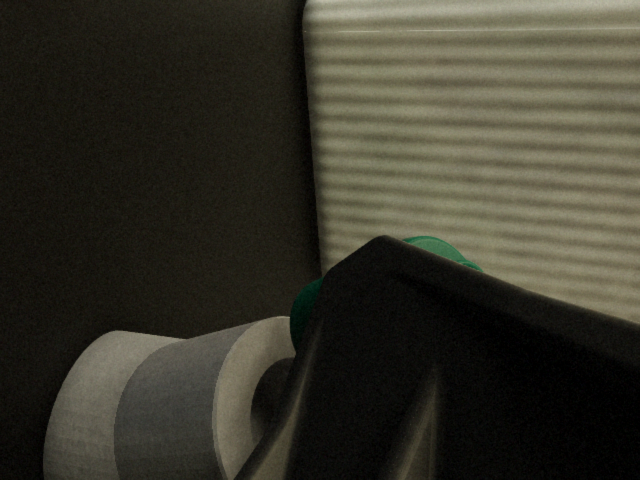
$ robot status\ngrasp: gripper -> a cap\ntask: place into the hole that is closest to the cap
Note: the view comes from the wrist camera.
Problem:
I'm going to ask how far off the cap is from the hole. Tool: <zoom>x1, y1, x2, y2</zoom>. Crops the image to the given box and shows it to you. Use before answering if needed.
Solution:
<zoom>130, 100, 510, 480</zoom>
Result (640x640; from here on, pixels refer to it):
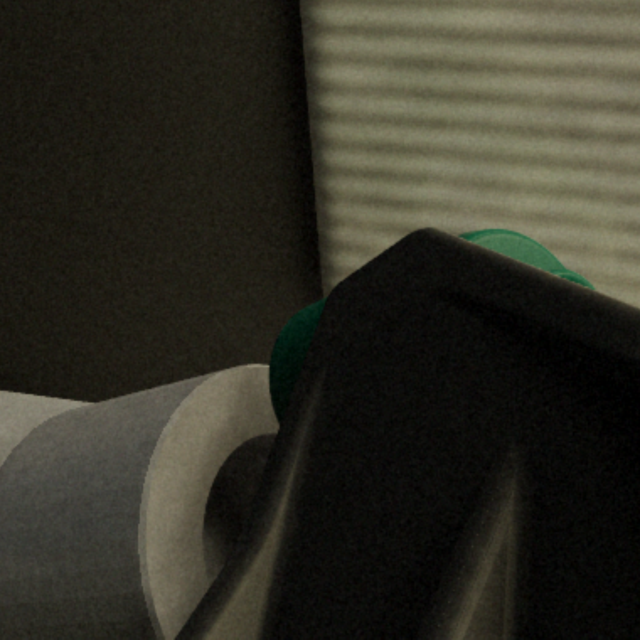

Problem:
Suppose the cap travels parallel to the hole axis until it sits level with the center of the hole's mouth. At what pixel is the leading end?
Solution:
(261, 405)

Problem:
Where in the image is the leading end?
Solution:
(339, 388)

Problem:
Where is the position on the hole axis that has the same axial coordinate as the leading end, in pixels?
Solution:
(364, 533)

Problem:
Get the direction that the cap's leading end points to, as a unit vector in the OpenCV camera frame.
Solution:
[-0.59, 0.28, 0.76]

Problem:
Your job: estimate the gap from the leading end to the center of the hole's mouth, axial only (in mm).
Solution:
10.5

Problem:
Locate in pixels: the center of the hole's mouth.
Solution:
(283, 543)

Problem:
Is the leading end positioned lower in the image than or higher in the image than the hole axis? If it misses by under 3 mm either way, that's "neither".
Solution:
Higher

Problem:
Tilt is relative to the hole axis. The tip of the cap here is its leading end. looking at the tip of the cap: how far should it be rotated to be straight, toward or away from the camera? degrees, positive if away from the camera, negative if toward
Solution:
-12°

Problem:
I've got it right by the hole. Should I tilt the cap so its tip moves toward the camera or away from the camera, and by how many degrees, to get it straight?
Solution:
Tip toward the camera, 12°
